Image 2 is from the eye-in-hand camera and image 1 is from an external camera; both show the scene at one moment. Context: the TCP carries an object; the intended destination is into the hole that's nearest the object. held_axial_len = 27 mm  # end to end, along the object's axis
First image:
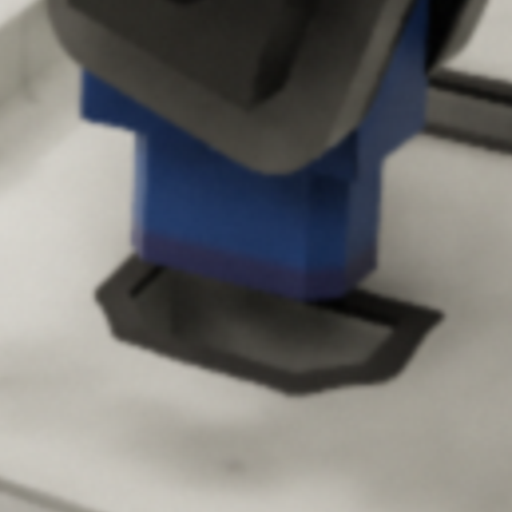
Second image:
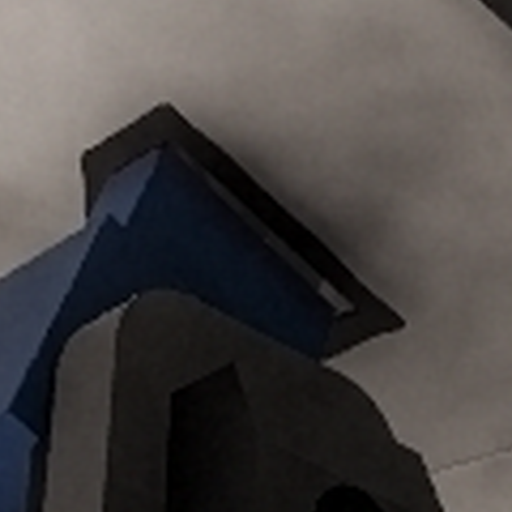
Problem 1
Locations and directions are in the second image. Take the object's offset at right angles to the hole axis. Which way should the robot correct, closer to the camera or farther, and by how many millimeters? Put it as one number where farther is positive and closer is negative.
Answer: +3.0 mm
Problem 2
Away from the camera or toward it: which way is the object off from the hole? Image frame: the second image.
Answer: toward
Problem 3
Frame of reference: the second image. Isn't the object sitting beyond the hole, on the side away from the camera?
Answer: No
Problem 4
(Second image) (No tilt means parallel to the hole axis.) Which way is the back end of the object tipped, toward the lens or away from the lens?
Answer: Toward the lens
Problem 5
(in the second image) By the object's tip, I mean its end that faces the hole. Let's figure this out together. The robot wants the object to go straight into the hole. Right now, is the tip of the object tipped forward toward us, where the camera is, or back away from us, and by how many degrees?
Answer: Back away from us, 7 degrees.
